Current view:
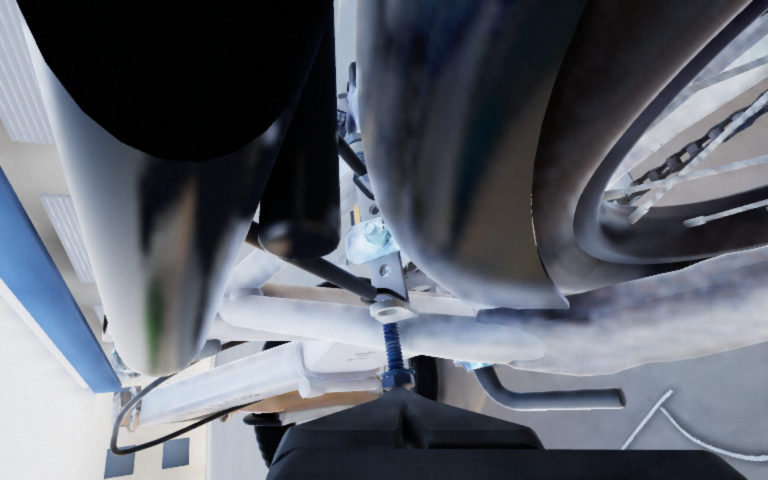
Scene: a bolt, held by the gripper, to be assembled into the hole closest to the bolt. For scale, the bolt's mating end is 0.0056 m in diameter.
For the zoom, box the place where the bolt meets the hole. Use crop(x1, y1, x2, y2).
crop(330, 270, 460, 400)
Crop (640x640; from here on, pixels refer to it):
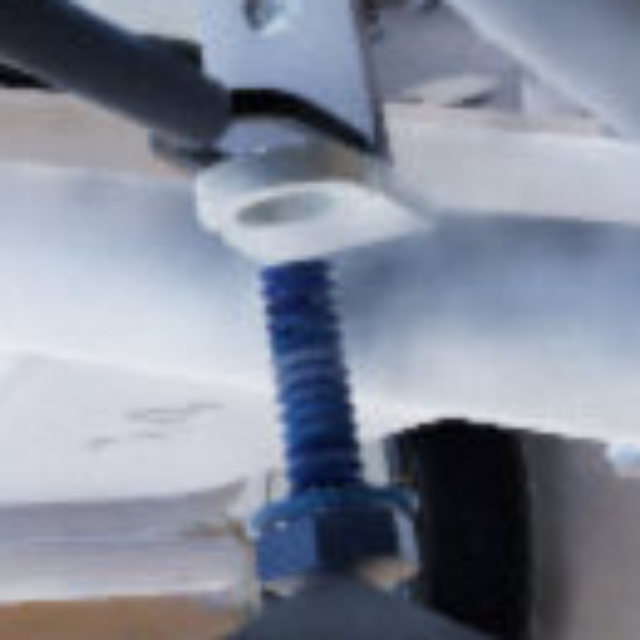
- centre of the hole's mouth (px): (285, 209)
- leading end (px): (295, 273)
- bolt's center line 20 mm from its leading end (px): (337, 552)
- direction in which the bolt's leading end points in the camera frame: [-0.14, -0.85, 0.51]
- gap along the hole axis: 2.7 mm
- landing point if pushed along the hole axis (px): (289, 237)
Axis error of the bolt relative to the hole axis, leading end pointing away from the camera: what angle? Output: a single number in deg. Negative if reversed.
+4
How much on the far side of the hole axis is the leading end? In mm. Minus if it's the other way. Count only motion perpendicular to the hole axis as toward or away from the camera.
+7.4
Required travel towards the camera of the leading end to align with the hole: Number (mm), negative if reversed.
+7.4
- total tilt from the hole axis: 4 degrees
